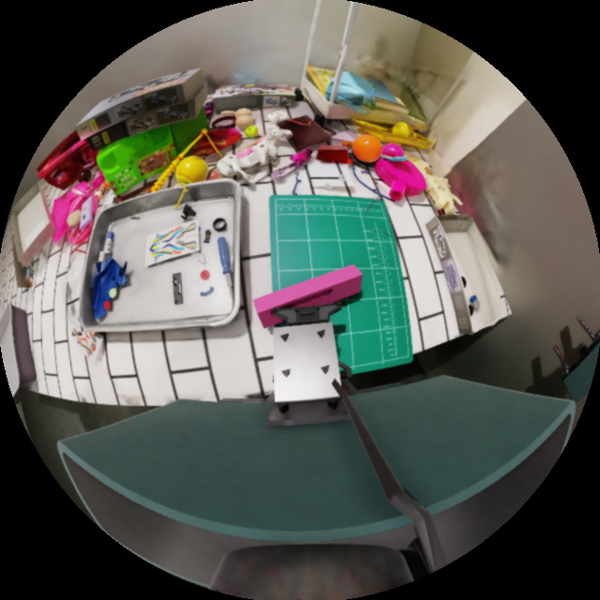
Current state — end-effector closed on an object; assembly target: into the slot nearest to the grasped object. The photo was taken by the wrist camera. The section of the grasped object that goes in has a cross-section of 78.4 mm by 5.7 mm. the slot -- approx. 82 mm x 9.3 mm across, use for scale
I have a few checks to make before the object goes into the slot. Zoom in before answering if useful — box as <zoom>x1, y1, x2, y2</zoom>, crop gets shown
<zoom>240, 240, 360, 360</zoom>
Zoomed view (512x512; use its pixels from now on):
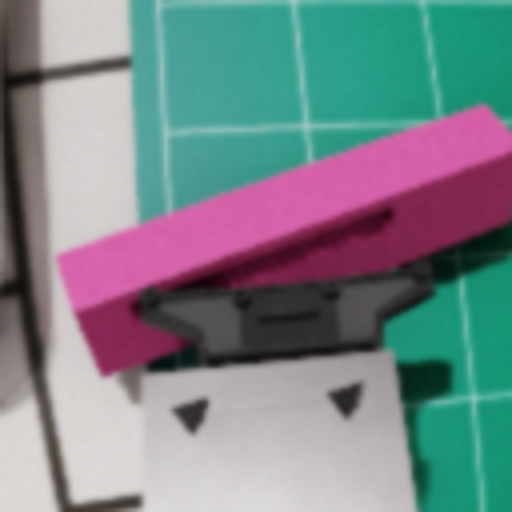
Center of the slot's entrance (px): [266, 264]
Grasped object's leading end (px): [285, 280]
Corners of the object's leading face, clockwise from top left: [141, 287], [429, 259], [428, 273], [145, 300]
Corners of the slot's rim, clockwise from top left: [128, 303], [393, 205], [393, 227], [135, 323]
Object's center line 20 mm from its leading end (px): [290, 340]
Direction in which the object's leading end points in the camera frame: [-0.04, -0.74, 0.67]
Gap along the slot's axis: 15.9 mm
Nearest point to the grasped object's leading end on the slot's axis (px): [287, 303]
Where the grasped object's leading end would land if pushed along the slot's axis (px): [263, 241]
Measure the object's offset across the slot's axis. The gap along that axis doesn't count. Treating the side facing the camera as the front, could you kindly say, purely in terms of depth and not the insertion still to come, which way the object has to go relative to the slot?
Toward the back
